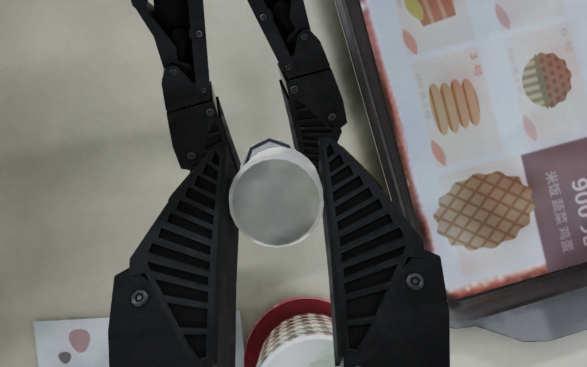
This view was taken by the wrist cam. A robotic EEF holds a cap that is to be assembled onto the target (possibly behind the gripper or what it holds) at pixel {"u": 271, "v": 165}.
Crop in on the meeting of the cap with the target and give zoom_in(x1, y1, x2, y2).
zoom_in(210, 130, 390, 310)
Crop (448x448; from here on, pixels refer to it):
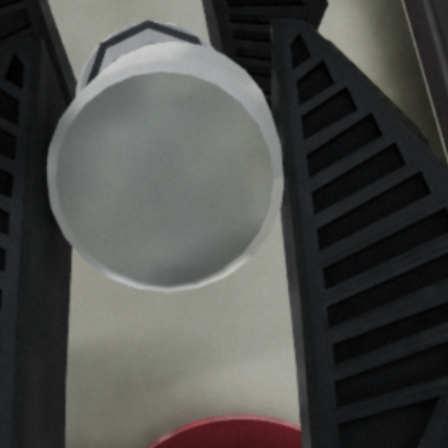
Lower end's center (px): [174, 142]
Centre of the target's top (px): [152, 88]
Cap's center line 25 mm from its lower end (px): [164, 178]
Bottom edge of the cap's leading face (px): [175, 240]
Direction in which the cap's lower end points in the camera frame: [0.02, -0.17, 0.99]
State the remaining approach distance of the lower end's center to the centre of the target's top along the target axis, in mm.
Hard to tell when looking along the axis: roughly 29 to 49 mm. A side view would help.
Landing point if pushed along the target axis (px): [172, 144]
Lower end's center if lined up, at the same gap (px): [149, 75]
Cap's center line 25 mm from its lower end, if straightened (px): [176, 141]
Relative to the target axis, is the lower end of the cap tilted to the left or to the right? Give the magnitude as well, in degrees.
Right, 3°
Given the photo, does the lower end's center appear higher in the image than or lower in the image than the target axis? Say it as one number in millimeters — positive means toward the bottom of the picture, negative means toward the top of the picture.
10.1
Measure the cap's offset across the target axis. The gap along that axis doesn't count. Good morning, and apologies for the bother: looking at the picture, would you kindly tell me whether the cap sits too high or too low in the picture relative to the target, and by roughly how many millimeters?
Too low, by 10.1 mm
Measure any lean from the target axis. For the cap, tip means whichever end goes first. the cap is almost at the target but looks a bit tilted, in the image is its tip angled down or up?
its tip is angled up.
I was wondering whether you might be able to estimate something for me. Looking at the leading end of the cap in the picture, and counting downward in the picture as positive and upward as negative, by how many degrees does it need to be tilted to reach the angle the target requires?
+11°
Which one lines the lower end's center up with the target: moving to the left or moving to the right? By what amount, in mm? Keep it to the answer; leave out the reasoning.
Left, 3.7 mm
